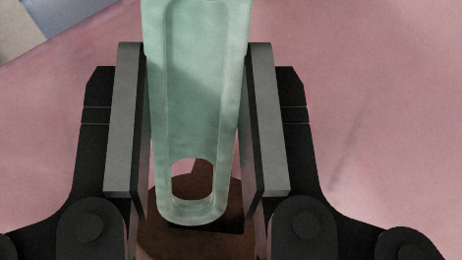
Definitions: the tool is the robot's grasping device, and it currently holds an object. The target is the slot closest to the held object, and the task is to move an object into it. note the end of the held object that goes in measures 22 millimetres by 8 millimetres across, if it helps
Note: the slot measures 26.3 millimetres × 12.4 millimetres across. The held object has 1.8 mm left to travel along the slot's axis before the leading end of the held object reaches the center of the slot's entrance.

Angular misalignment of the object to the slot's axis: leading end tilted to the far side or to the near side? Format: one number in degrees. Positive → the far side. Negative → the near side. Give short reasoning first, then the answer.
If it were straight, the object would be seen about 46° from end-on
It's seen about 36° from end-on
Its rear end leans 46 - 36 = 10° to the near side, so its leading end points to the far side
Answer: 10
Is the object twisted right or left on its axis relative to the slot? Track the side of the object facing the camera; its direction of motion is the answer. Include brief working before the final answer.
Across its leading end, its midline runs from (173, 217) to (208, 217)
Matched to the slot, that would run from (174, 215) to (208, 219)
So it's rolled about 8° right
Answer: right
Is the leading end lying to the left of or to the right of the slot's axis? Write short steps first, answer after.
Leading end at (191, 217), slot at (204, 217)
Gap along the axis ≈ 1.8 mm
Pushed straight in, it lands at (191, 221)
Its miss has a component of 13.1 px left
Scale that way ≈ 3.07 px/mm
Offset = 13.1 / 3.07 = 4.3 mm
Answer: left
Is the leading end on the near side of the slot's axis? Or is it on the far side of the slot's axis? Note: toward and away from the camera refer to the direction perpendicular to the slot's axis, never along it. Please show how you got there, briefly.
Leading end at (191, 217), slot at (204, 217)
Gap along the axis ≈ 1.8 mm
Pushed straight in, it lands at (191, 221)
Its miss has a component of 4.6 px to the near side
Scale that way ≈ 2.2 px/mm
Offset = 4.6 / 2.2 = 2.1 mm
Answer: near side
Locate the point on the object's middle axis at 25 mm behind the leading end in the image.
(192, 163)
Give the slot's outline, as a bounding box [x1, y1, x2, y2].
[161, 200, 245, 235]
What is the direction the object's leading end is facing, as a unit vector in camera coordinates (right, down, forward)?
[-0.03, 0.77, 0.63]
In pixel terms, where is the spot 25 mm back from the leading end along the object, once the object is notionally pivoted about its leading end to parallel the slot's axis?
(192, 153)
